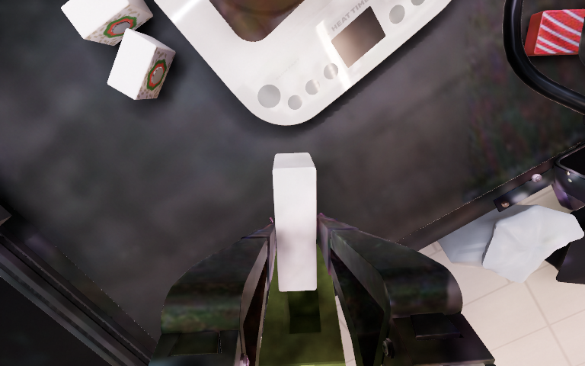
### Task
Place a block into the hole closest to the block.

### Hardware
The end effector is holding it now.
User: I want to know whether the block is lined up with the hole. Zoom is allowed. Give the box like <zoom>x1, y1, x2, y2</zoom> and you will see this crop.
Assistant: <zoom>140, 96, 410, 366</zoom>
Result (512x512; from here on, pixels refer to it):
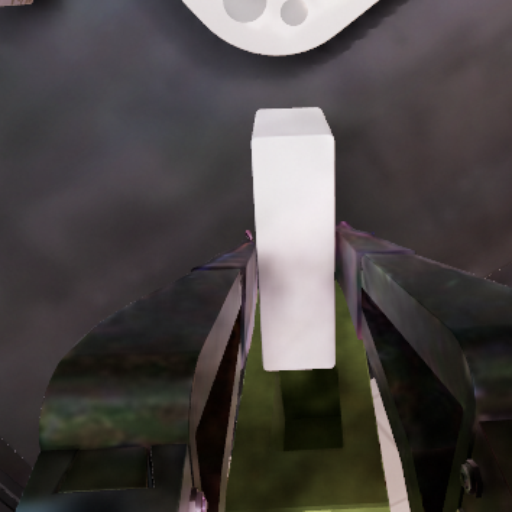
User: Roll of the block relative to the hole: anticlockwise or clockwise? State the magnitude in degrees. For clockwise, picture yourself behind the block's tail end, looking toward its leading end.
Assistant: anticlockwise, 4°
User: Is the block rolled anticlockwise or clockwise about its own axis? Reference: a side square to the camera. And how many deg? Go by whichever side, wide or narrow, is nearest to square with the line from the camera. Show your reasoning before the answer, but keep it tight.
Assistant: Across its leading end, its midline runs from [264, 333] to [329, 330]
Square to the camera, that would run from [264, 332] to [329, 331]
So it's rolled about 1° anticlockwise
=> anticlockwise, 1°
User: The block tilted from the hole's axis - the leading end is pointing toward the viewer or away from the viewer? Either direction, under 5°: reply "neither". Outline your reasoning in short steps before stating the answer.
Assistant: If it were straight, the block would be seen about 54° from end-on
It's seen about 55° from end-on
Its tail end leans 55 - 54 = 1° away from the viewer, so its leading end points toward the viewer
=> neither
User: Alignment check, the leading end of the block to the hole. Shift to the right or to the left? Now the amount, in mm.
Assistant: right, 0.2 mm
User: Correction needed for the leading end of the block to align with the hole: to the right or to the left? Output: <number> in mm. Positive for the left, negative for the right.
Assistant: -0.2
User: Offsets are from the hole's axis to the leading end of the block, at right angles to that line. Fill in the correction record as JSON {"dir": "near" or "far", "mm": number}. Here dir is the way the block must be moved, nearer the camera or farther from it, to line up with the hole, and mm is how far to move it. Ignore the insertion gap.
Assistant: {"dir": "near", "mm": 5.5}
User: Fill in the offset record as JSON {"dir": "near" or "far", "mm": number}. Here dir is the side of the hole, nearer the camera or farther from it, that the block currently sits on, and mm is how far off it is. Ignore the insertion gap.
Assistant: {"dir": "far", "mm": 5.5}
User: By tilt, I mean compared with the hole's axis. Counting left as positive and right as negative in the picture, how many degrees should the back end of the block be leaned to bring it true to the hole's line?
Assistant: 5°
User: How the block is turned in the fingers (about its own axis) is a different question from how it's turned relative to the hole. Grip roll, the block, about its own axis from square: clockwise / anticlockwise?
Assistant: clockwise
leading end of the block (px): [296, 331]
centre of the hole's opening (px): [306, 400]
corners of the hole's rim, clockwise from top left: [276, 363], [336, 358], [343, 447], [269, 452]
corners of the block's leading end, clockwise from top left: [265, 301], [323, 299], [335, 368], [263, 372]
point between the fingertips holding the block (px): [293, 240]
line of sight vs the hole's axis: 47°
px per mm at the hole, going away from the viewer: 2.3
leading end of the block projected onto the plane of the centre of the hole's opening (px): [304, 388]
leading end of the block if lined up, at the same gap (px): [298, 343]
